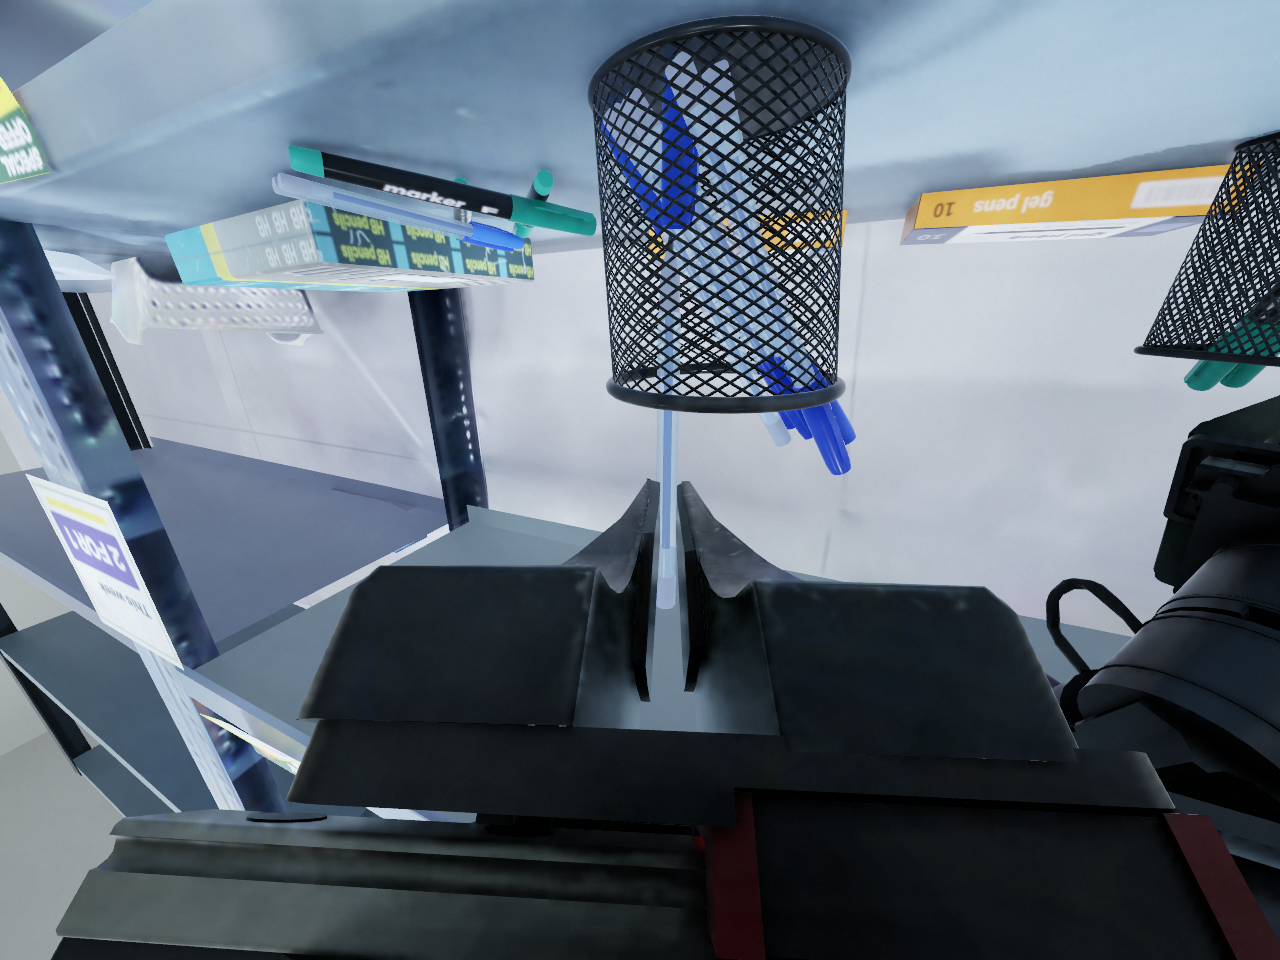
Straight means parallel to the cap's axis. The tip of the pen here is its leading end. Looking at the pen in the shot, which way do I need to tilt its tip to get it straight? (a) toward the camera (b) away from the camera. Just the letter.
a
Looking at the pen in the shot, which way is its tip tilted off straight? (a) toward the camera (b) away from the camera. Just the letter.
b
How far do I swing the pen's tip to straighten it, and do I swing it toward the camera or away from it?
12°, toward the camera
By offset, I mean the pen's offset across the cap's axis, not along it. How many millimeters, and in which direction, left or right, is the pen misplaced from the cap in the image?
1.9 mm, left
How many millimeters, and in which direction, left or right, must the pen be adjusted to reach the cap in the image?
1.9 mm, right
